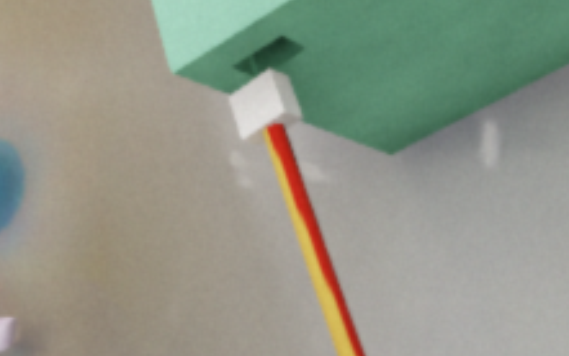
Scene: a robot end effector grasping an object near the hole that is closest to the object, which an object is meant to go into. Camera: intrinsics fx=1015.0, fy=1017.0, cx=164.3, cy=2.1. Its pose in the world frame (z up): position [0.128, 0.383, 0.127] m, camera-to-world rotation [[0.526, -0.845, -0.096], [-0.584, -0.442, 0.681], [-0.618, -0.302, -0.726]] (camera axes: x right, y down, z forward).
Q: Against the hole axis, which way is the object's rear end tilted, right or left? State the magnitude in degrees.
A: left, 2 deg

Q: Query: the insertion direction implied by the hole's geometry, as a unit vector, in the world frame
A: [0.52, 0.85, 0.00]

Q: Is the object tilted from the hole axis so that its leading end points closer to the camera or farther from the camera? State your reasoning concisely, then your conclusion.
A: If it were straight, the object would be seen about 64° from end-on
It's seen about 57° from end-on
Its rear end leans 64 - 57 = 7° closer to the camera, so its leading end points farther from the camera
Answer: farther

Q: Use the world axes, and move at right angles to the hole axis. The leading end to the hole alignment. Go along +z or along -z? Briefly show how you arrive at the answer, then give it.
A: Move right ≈ 1.8 mm, along [0.76, -0.47, -0.44]
Move farther from the camera ≈ -2.5 mm, along [-0.38, 0.23, -0.90]
z: 1.8 × -0.44 + -2.5 × -0.9 = 1.5 mm
Answer: +z

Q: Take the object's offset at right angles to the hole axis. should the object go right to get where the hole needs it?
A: yes

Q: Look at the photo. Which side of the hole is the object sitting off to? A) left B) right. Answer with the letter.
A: A

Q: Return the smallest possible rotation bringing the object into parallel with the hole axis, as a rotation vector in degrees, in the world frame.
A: [6, -4, -2]

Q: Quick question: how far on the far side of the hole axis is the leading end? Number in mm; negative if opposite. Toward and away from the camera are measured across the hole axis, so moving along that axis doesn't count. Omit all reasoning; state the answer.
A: 2.5

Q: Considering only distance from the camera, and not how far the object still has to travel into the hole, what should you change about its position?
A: Move it closer to the camera

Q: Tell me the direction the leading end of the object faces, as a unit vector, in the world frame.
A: [0.49, 0.86, -0.12]
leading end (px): [259, 86]
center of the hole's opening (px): [269, 57]
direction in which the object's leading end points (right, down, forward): [-0.17, -0.76, 0.63]
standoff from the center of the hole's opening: 1.4 mm
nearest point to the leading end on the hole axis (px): [273, 69]
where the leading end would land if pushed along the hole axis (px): [256, 74]
